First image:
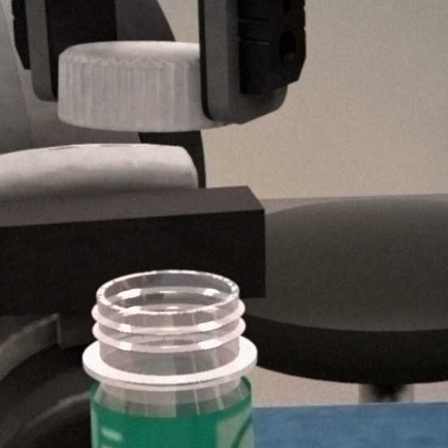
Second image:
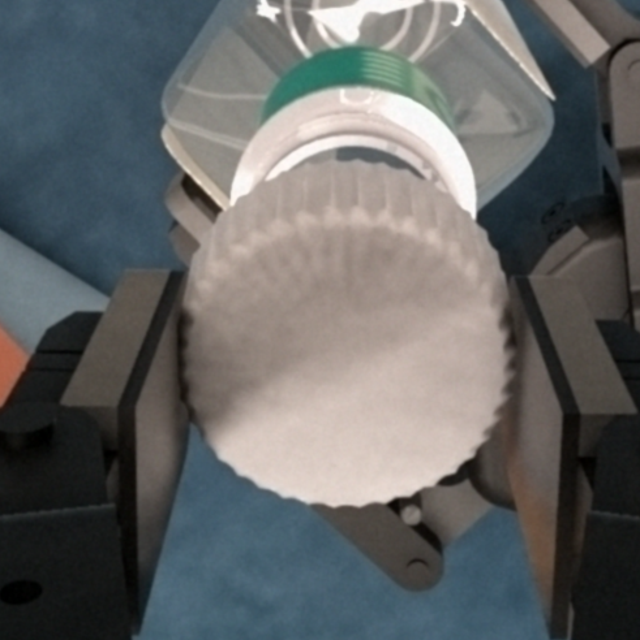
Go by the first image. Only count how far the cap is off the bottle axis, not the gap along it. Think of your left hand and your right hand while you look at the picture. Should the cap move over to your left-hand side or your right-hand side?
It should move over to the right-hand side.
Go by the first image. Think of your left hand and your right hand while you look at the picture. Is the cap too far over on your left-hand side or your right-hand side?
It's too far over on the left-hand side.
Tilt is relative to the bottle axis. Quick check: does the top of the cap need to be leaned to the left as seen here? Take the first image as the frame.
Yes.
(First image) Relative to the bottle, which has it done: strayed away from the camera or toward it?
toward
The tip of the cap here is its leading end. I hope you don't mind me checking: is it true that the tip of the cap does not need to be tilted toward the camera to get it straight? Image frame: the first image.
Yes
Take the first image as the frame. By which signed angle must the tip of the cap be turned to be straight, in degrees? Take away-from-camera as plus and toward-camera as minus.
+6°
